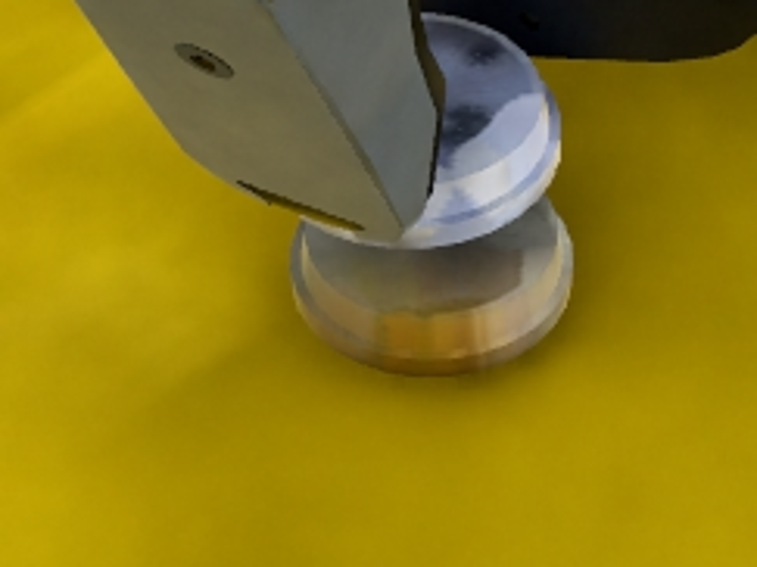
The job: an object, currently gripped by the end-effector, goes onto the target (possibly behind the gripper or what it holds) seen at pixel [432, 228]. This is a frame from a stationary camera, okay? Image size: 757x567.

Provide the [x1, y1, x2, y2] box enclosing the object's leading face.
[266, 57, 560, 253]
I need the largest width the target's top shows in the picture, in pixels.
255
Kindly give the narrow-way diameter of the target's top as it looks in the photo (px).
174
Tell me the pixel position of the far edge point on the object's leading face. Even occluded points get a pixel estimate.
(413, 56)
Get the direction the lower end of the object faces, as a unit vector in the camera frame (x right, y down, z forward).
[-0.09, 0.70, 0.71]
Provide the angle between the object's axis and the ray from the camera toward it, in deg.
48
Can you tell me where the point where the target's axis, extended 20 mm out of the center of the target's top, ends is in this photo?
(430, 62)
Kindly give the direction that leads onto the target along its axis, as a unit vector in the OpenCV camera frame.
[-0.12, 0.69, 0.71]
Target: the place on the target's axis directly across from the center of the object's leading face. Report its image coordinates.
(431, 156)
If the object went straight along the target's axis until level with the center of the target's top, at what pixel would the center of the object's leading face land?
(416, 222)
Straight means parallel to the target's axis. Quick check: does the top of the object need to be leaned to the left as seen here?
No.
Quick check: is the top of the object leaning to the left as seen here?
Yes.
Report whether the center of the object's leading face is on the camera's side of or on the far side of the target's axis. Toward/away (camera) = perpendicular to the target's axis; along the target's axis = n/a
far side
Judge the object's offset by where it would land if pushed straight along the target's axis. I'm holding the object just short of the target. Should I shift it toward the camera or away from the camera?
I should shift it toward the camera.
